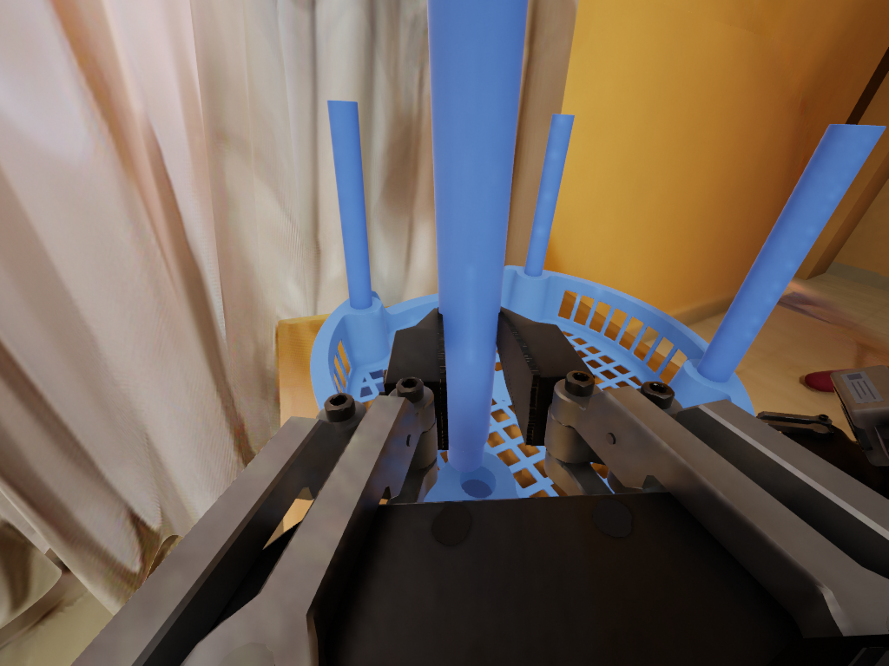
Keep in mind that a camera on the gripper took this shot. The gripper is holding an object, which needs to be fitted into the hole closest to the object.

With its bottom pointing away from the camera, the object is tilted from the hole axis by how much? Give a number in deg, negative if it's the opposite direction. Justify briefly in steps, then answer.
If it were straight, the object would be seen about 39° from end-on
It's seen about 33° from end-on
Its top leans 39 - 33 = 6° towards the camera, so its bottom points away from the camera
=> 6

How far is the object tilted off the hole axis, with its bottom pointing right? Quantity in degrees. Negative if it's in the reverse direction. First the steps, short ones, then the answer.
Bottom at x=465, y=456
50 mm back along its center line: x=467, y=387
If it were straight, that would be at x=474, y=379
The difference has a component of 5.8 px left
At about 2.4 px/mm, that's 5.8 / 2.4 = 2.4 mm
Its top leans asin(2.4 / 50) = 3° that way, so its bottom points right
=> 3

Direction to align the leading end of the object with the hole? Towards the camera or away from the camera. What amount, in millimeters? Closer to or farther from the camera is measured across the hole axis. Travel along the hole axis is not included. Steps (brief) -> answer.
Bottom at x=465, y=456, hole at x=477, y=480
Gap along the axis ≈ 14.7 mm
Pushed straight in, it lands at x=463, y=475
Its miss has a component of 3.0 px away from the camera
Scale that way ≈ 1.68 px/mm
Offset = 3.0 / 1.68 = 1.8 mm
=> 1.8 mm towards

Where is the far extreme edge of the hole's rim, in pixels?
x=479, y=465

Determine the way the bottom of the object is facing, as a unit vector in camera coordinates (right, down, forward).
[0.02, 0.79, 0.61]

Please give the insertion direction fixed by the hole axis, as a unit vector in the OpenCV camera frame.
[-0.04, 0.84, 0.53]

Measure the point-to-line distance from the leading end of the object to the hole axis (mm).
8.0

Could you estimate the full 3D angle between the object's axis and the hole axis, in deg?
6
